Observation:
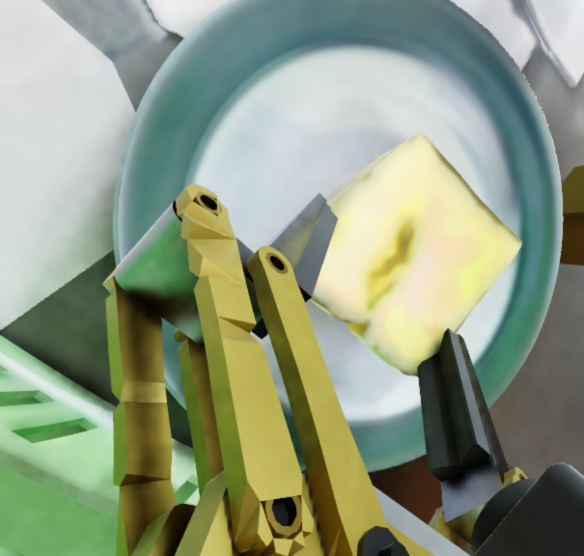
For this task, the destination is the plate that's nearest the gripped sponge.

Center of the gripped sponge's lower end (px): [395, 255]
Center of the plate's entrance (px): [406, 255]
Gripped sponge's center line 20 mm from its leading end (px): [414, 257]
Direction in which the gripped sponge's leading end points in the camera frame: [-0.38, -0.10, 0.92]
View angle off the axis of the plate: 28 degrees
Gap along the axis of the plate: 23.4 mm
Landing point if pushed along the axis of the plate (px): [376, 253]
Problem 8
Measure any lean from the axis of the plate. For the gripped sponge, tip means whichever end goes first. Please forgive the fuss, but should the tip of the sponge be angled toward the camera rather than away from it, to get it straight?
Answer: Yes
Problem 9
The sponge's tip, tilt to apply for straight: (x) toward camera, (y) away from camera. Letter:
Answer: x
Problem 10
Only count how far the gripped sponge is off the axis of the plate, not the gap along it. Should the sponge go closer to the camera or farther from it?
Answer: Farther
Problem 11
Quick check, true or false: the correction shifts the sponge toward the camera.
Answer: False
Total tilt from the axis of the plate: 2 degrees
